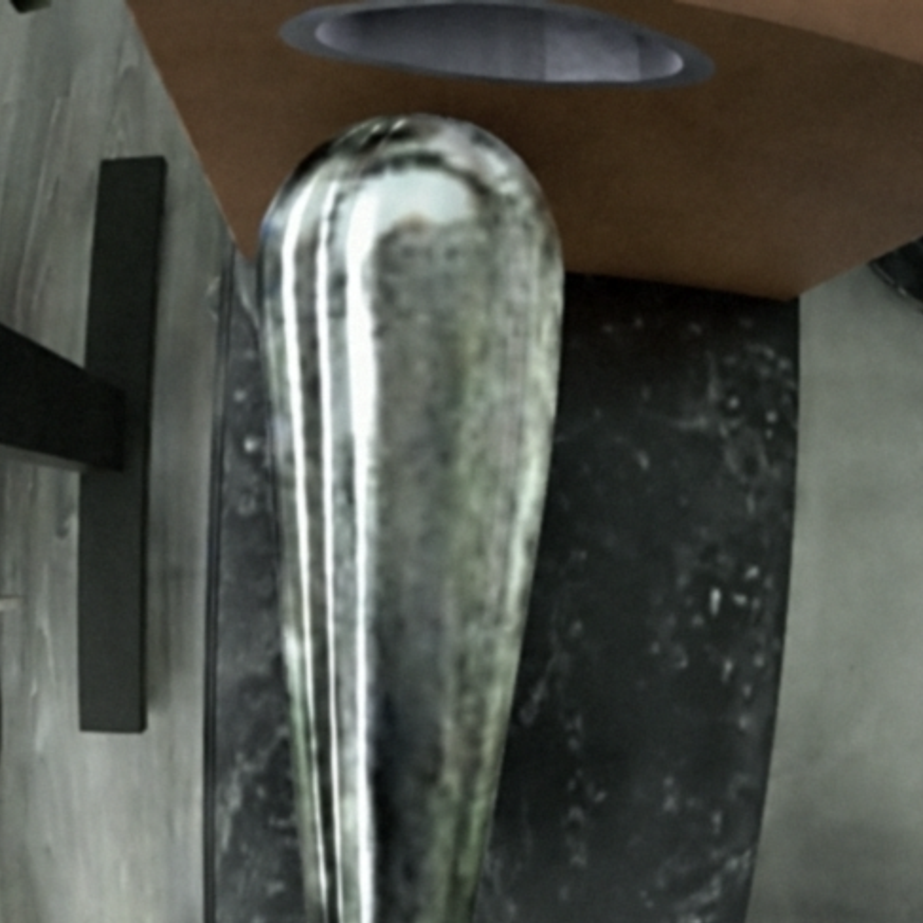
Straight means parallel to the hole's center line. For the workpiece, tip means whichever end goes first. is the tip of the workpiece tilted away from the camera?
no

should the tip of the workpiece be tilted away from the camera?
yes

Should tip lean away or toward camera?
away

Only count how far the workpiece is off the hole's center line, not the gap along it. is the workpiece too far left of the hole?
yes

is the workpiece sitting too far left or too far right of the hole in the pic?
too far left
